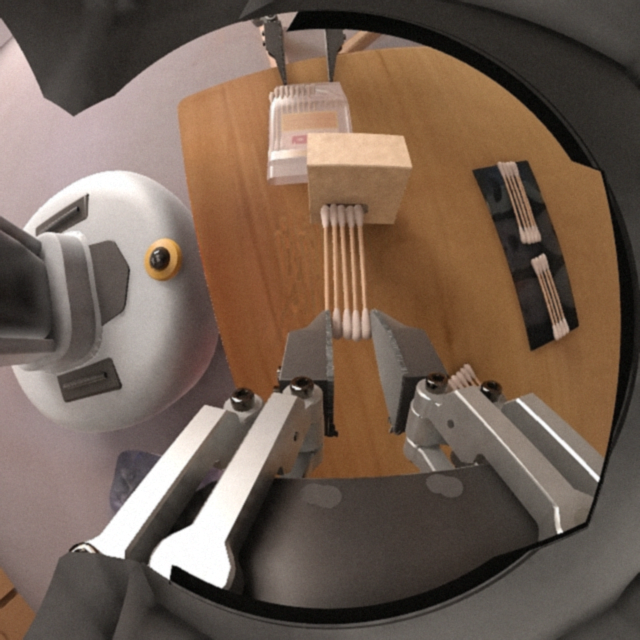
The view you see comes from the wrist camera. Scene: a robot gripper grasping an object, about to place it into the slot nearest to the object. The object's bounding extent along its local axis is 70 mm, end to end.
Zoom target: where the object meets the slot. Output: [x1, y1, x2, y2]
[240, 150, 430, 340]
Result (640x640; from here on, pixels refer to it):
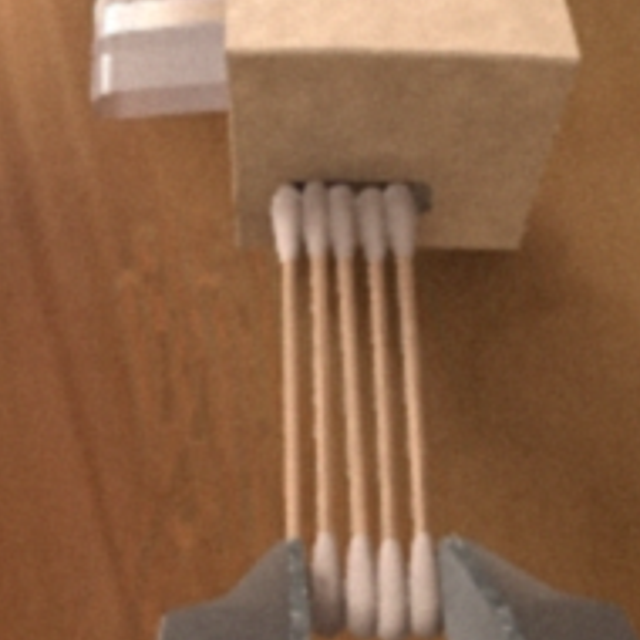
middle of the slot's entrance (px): [357, 200]
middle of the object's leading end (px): [344, 185]
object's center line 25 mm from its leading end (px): [351, 327]
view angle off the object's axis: 52°
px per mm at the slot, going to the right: 6.5
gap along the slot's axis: 1.0 mm
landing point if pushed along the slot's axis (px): [344, 180]

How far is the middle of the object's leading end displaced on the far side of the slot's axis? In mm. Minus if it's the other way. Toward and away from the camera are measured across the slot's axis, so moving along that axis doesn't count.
-5.0

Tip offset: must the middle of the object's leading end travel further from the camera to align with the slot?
yes

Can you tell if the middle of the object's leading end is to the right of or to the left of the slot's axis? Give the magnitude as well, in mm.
1.9 mm left

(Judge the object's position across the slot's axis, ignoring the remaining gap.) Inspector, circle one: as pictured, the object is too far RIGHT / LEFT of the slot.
Left

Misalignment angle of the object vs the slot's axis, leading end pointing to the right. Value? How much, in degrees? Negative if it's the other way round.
1
